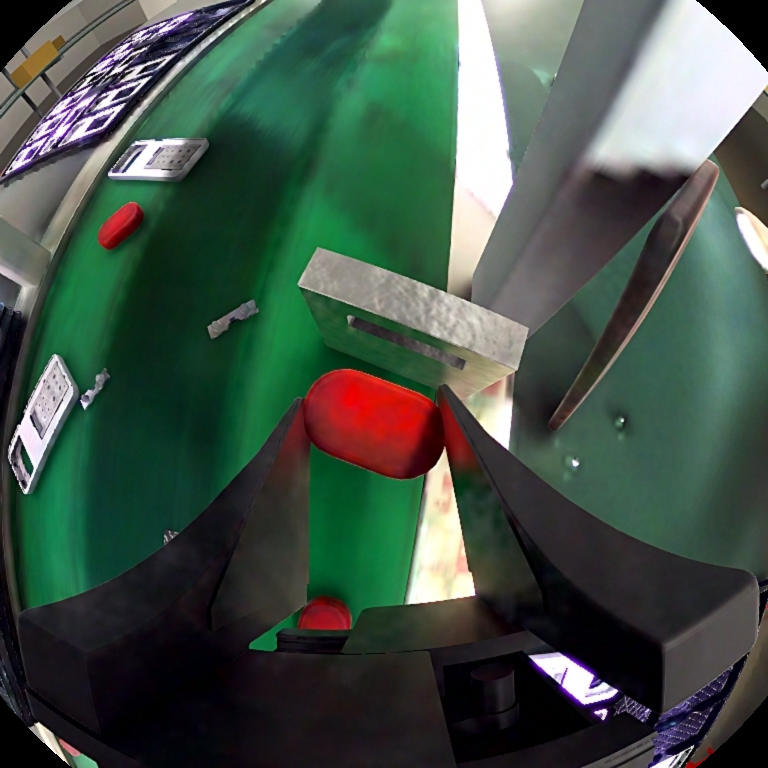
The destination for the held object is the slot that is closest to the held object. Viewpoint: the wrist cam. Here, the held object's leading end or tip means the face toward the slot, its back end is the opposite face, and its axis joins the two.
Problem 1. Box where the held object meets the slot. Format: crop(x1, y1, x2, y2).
crop(210, 210, 550, 550)
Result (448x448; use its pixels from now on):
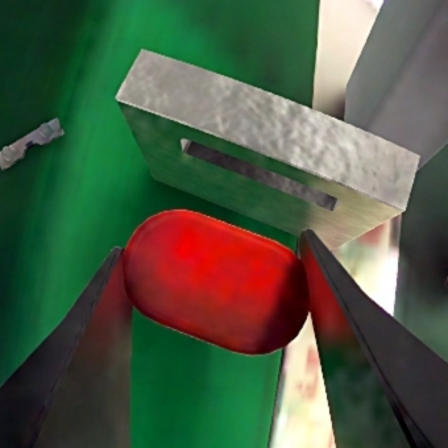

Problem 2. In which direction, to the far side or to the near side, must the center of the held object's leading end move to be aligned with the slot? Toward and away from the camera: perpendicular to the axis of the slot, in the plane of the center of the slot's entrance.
Far side

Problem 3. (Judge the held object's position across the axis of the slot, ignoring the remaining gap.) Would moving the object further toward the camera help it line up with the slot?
No

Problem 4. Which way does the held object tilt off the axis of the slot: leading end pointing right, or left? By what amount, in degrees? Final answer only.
1 degree left

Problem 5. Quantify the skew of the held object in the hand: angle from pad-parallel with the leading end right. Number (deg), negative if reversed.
26

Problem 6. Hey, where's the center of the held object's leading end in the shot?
(236, 229)

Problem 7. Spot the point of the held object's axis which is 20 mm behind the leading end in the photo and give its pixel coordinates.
(212, 292)

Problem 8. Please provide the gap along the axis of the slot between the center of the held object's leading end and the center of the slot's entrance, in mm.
23.9

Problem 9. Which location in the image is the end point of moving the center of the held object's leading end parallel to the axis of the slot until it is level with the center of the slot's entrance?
(265, 158)

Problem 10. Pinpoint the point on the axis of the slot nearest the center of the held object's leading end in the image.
(233, 238)
